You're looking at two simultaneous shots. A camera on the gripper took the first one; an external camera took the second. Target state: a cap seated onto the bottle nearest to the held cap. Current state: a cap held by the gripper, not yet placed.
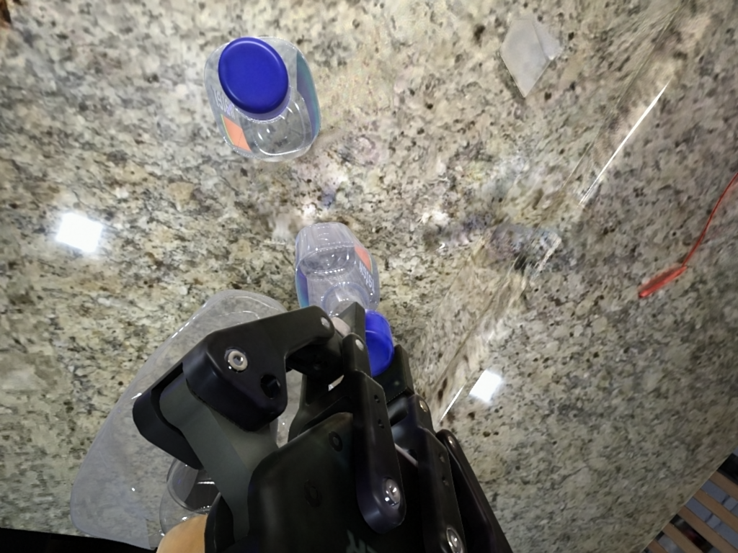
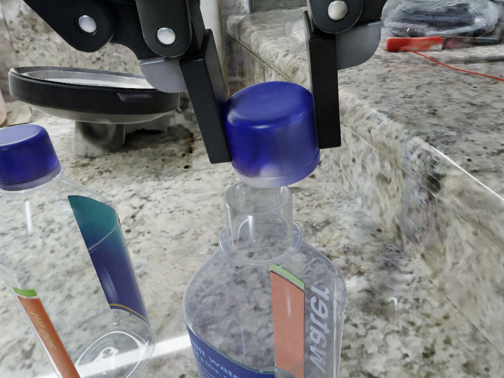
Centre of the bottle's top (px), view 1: [349, 317]
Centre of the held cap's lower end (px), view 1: [364, 332]
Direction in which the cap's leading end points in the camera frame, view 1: [-0.04, -0.34, 0.94]
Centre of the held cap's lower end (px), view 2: [275, 159]
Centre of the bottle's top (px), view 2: [257, 195]
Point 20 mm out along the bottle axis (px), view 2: [253, 146]
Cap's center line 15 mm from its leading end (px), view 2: [269, 122]
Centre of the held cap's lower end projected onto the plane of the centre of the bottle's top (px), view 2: [277, 191]
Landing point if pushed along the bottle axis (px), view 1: [360, 322]
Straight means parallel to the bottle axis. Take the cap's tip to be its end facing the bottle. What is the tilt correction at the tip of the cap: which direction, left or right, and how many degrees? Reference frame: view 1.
Left, 10°
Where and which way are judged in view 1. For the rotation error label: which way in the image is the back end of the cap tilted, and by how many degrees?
Left, 10°
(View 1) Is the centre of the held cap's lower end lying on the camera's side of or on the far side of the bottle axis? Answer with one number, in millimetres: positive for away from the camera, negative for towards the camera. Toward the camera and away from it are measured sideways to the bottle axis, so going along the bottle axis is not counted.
5.7
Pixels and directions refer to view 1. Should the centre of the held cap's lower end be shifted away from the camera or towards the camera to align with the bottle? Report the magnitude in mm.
5.7 mm towards
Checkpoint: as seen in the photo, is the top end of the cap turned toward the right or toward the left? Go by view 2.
left
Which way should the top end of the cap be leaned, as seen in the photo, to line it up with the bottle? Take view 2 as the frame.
Right
